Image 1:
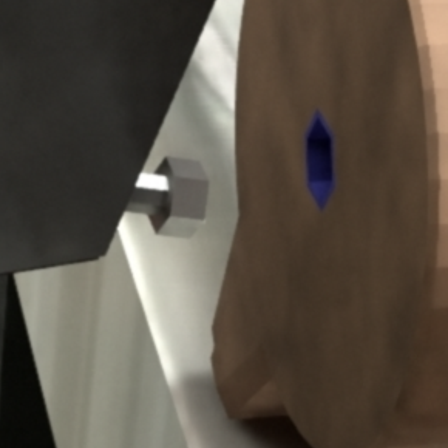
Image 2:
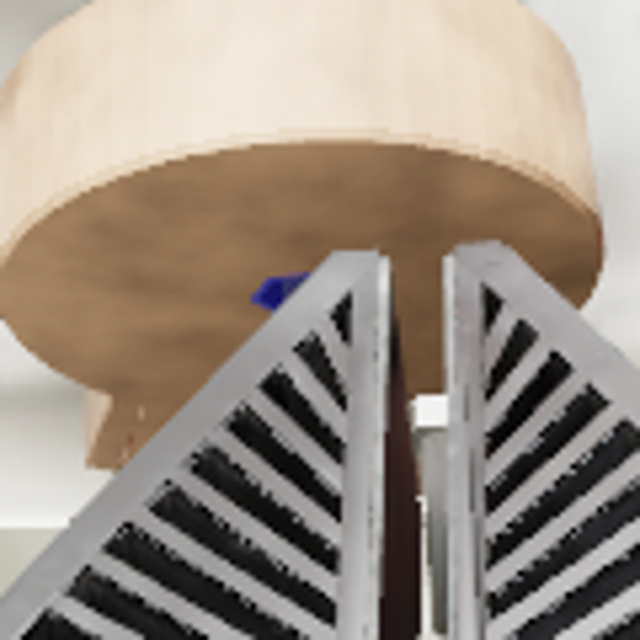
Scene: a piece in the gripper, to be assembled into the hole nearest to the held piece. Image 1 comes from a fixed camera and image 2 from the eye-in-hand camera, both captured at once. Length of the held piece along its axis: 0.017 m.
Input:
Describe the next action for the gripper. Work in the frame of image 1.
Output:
Tilt the piece's rear end 9 deg toward the bottom of the picture and 6 deg to the far side, pivoting on its leading end. Shift the piece 2.4 mm toward the top of the picture and 8.9 mm to the far side. Then push it straight in.
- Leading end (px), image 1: x=194, y=200
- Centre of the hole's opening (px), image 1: x=319, y=160
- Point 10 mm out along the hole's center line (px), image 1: x=183, y=165
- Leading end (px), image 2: x=436, y=415
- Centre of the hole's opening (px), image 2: x=300, y=295
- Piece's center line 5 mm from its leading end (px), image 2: x=442, y=475
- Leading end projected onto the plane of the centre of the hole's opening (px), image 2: x=422, y=264
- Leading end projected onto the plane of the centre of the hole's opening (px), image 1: x=362, y=192
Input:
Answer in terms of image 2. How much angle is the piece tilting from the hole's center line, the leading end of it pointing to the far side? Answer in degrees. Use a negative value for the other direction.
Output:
11
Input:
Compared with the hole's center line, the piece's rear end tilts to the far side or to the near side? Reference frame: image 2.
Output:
Near side
